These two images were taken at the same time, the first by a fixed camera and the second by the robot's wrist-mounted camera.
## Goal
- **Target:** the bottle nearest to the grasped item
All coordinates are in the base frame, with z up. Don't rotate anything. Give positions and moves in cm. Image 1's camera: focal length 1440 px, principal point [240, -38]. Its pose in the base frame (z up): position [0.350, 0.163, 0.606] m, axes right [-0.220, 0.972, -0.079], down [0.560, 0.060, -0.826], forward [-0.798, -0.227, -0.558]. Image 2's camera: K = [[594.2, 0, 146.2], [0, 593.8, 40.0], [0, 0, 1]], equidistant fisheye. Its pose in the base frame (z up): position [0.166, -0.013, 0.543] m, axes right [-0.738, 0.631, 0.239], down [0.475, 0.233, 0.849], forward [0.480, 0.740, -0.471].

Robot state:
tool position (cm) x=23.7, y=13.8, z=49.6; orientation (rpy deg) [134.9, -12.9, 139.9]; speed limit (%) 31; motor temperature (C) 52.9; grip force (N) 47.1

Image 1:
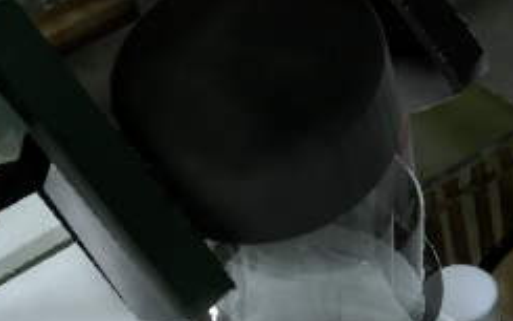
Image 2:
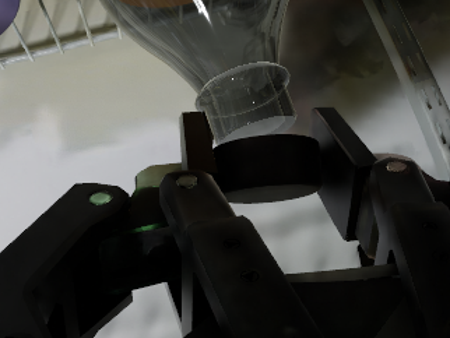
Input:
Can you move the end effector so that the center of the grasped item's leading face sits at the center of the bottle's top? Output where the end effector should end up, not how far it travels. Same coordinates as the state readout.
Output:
x=24.0, y=14.3, z=49.0
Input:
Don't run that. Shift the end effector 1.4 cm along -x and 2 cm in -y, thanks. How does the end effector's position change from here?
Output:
x=-1.4, y=-2.0, z=0.0
